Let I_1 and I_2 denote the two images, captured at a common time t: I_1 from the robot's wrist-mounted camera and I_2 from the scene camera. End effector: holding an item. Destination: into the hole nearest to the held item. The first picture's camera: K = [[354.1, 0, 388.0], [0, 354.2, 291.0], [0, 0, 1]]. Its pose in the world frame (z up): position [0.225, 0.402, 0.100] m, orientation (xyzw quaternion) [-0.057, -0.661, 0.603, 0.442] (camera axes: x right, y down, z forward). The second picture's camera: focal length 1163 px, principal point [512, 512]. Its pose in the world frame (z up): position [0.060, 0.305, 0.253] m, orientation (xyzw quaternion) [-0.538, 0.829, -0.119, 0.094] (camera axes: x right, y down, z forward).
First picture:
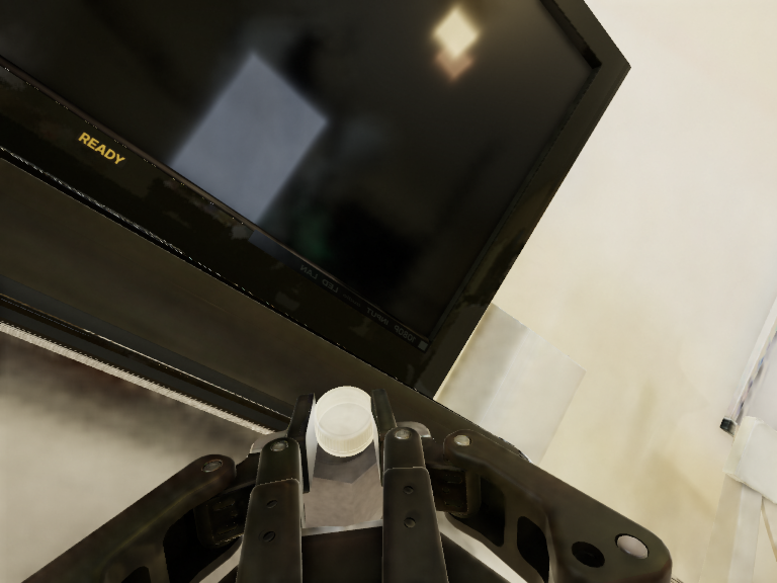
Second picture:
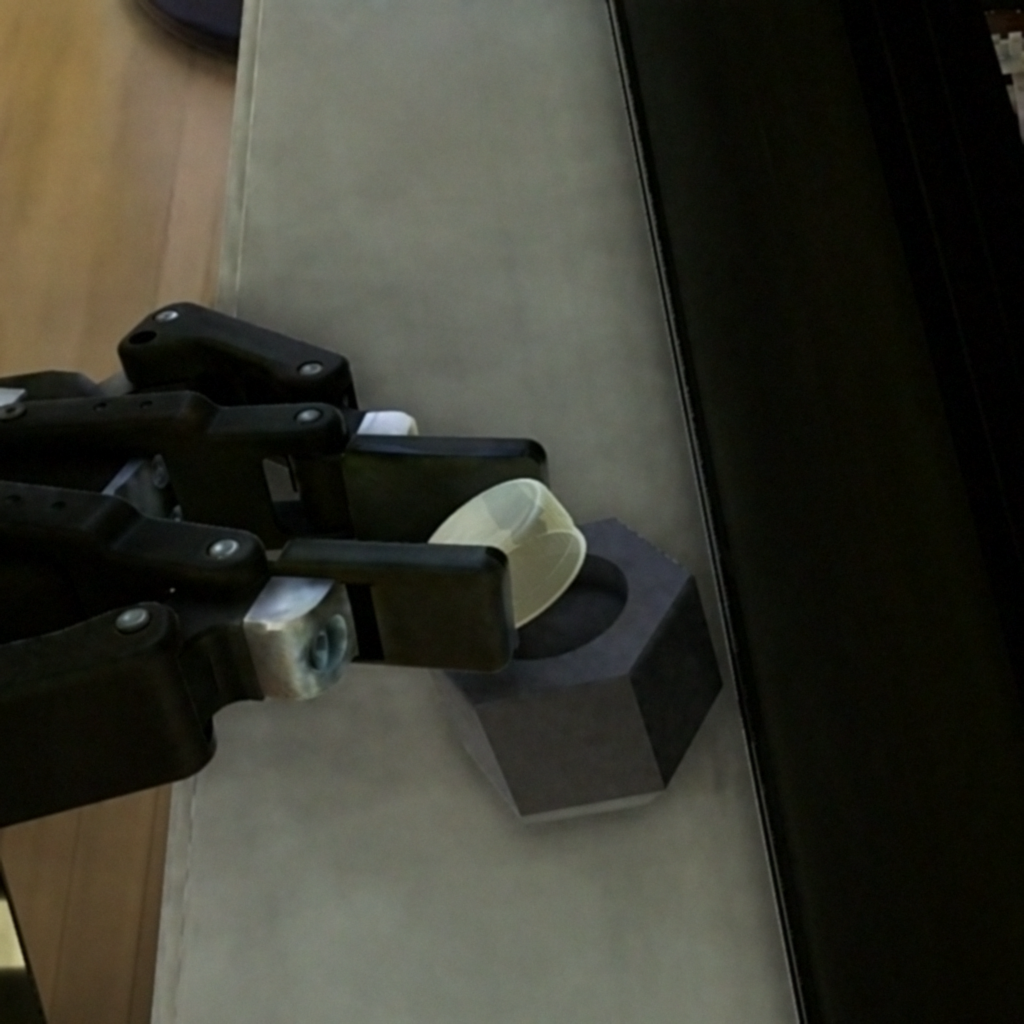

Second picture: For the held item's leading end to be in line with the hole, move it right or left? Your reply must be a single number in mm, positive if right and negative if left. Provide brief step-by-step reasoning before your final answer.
Leading end at [520, 582], hole at [549, 603]
Gap along the axis ≈ 8.1 mm
Pushed straight in, it lands at [533, 617]
Its miss has a component of 20.0 px left
Scale that way ≈ 5.65 px/mm
Offset = 20.0 / 5.65 = 3.5 mm
Answer: 3.5
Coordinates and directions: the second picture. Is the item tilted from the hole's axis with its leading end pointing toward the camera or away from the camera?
Toward
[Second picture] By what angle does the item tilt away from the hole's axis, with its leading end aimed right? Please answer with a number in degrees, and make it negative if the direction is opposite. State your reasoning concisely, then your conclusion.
Leading end at [520, 582]
10 mm back along its center line: [487, 540]
If it were straight, that would be at [503, 537]
The difference has a component of 16.5 px left
At about 5.94 px/mm, that's 16.5 / 5.94 = 2.8 mm
Its rear end leans asin(2.8 / 10) = 16° that way, so its leading end points right
Answer: 16
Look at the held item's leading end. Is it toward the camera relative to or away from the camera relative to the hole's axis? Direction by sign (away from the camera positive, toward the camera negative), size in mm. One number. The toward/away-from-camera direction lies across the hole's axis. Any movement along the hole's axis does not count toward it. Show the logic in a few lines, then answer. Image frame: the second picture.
The second picture: leading end at [520, 582], hole at [549, 603]
The first picture: leading end at [345, 427], hole at [339, 439]
Let g be the gap along the axis, d the offset away from the second picture's camera, and s the offset to the right in the second picture
s ≈ -3.5 mm
In the second picture it looks 5.1 mm out along the axis: 0.79 g + 0.61 d + 0.01 s = 5.1
In the first picture it looks 3.3 mm across the axis (right is positive): -0.93 d - 0.36 s = 3.3
Solving: g = 8.2 mm, d = -2.2 mm
Answer: -2.2
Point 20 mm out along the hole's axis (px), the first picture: [336, 402]
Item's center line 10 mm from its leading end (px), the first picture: [344, 414]
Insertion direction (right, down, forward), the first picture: [0.00, 0.94, 0.34]
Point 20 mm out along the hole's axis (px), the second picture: [518, 514]
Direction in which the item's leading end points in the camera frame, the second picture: [0.56, 0.73, 0.40]
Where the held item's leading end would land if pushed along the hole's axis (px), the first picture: [346, 442]
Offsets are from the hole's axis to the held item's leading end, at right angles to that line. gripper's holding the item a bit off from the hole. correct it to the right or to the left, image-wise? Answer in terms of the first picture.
to the left
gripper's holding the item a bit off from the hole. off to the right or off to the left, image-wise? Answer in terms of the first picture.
to the right
